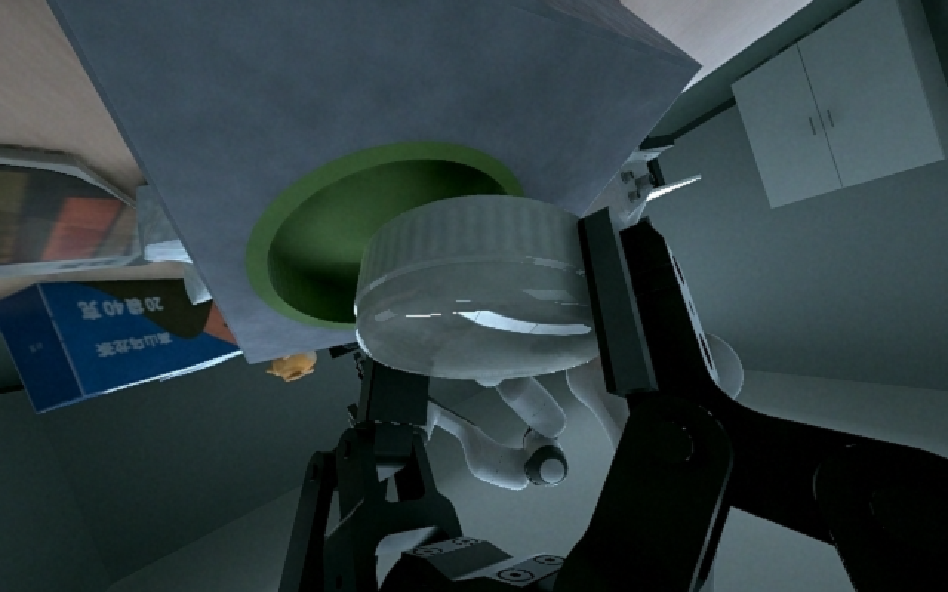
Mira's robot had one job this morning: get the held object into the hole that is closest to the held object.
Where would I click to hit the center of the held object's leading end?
(483, 277)

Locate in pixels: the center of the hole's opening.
(407, 262)

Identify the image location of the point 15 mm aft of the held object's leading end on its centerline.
(484, 323)

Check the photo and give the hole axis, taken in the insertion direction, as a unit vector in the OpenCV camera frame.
[-0.38, -0.82, 0.42]

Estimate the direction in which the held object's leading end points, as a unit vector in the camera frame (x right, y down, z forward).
[-0.01, -0.89, 0.45]

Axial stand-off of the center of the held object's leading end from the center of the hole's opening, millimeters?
15 mm

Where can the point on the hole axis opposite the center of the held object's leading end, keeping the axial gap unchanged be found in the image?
(421, 301)

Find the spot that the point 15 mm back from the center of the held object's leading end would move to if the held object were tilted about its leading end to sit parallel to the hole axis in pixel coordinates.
(503, 319)

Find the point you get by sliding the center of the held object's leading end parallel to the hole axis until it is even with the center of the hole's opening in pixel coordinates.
(465, 241)

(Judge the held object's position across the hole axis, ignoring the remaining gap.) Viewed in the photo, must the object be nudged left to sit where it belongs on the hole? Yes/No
Yes

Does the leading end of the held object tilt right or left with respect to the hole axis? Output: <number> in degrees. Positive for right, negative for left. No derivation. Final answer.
22

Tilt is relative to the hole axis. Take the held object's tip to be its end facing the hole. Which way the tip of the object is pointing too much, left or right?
It points too much to the right.
